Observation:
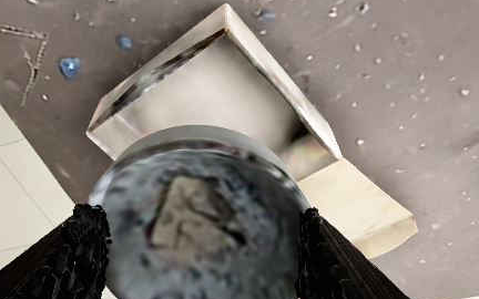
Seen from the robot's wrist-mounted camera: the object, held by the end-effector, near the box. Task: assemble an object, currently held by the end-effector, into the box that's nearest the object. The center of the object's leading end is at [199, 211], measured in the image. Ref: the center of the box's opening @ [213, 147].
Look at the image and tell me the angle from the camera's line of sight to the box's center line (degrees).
40 degrees

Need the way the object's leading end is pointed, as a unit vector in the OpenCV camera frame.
[0.07, -0.31, 0.95]

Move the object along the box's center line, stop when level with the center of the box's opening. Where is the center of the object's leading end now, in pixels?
[202, 156]

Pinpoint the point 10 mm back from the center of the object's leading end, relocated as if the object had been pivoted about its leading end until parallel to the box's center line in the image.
[197, 245]

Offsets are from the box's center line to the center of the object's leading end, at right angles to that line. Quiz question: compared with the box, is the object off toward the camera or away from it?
Away from it

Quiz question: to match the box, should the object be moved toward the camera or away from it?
Toward it

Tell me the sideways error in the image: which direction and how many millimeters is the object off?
Left, 3 mm

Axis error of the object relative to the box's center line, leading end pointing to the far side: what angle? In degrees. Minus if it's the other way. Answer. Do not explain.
+14

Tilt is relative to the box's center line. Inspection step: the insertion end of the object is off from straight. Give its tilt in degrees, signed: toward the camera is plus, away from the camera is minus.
-14°
